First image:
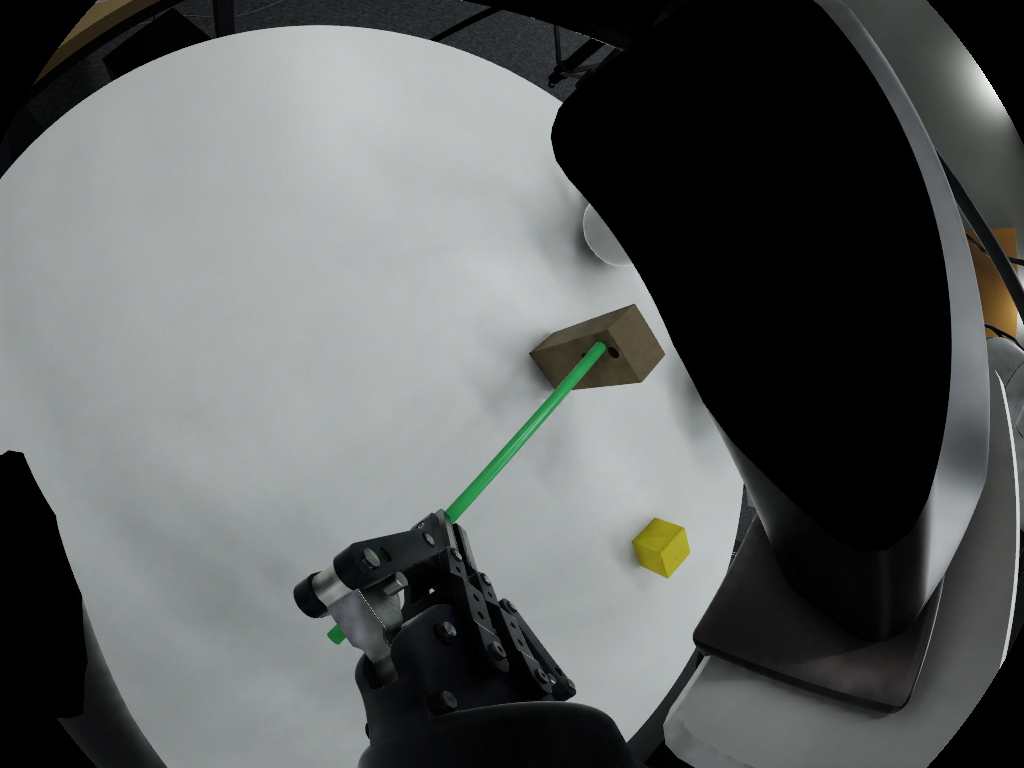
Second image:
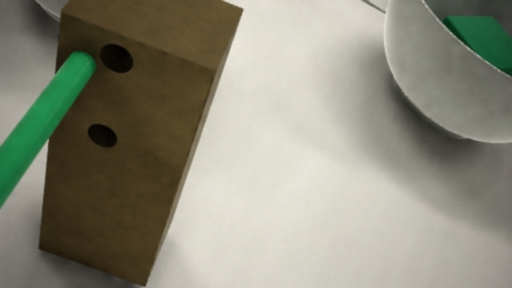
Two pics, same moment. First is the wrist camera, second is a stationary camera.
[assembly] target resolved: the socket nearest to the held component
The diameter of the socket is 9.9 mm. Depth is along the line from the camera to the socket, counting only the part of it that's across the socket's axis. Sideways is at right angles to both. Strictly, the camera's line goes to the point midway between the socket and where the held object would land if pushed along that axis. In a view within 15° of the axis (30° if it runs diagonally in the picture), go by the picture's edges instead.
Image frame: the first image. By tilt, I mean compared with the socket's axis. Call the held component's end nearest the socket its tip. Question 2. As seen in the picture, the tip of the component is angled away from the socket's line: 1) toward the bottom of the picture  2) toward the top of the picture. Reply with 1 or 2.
2

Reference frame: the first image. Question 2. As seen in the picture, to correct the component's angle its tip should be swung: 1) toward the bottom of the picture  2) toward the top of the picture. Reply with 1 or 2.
1

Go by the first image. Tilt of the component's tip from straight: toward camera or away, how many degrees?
Away, 4°

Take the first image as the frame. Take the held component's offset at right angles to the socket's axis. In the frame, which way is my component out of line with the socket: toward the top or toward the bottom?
top

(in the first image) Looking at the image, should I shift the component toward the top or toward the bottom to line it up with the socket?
Shift it toward the bottom of the image.

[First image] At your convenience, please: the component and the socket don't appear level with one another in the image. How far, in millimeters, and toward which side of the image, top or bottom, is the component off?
Toward the top, 9.1 mm
